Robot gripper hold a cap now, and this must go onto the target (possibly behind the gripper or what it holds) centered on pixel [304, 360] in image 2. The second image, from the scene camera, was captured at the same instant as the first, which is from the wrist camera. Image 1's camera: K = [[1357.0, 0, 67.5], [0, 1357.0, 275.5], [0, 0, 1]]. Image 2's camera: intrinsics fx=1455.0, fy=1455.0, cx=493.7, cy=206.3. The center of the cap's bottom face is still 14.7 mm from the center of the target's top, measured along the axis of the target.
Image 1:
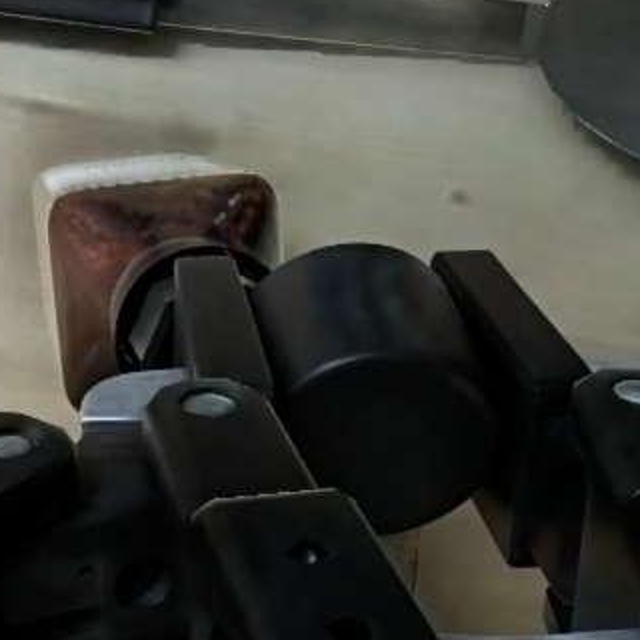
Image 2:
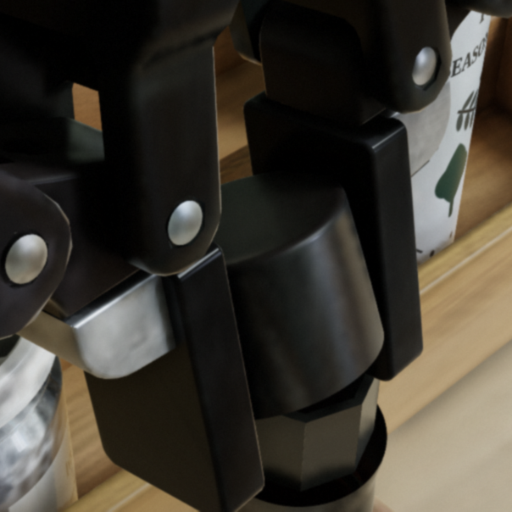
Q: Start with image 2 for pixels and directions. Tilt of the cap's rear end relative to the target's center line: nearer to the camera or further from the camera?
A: Further
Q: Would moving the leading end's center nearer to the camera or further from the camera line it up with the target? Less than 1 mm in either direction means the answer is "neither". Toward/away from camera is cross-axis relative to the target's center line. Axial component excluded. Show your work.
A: Image 2: leading end at x=284, y=360, target at x=304, y=360
Image 1: leading end at x=342, y=334, target at x=225, y=361
Let g be the gap along the axis, d the offset away from image 2's camera, and s the offset to the right in image 2
s ≈ -2.7 mm
In image 2 it looks -0.1 mm out along the axis: 0.64 g + 0.77 d + 0.01 s = -0.1
In image 1 it looks 12.5 mm across the axis (right is positive): -1.0 d - 0.01 s = 12.5
Solving: g = 14.9 mm, d = -12.5 mm
Answer: Further
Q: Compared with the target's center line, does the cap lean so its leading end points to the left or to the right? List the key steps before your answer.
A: Leading end at x=284, y=360
20 mm back along its center line: x=235, y=220
If it were straight, that would be at x=290, y=249
The difference has a component of 58.1 px to the left
At about 8.57 px/mm, that's 58.1 / 8.57 = 6.8 mm
Its rear end leans asin(6.8 / 20) = 20° that way, so its leading end points to the right
Answer: Right
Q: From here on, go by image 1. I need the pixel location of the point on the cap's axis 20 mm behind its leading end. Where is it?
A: x=378, y=452
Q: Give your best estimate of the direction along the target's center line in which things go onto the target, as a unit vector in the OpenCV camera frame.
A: [-0.06, -0.14, 0.99]
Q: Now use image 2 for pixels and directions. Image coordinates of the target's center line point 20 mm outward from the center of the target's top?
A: x=312, y=260
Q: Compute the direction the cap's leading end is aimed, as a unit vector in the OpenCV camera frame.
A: [0.23, 0.88, 0.42]
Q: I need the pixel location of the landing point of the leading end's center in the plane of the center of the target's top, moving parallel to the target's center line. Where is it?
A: x=280, y=431
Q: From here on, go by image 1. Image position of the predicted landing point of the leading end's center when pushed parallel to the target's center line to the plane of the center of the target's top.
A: x=313, y=313
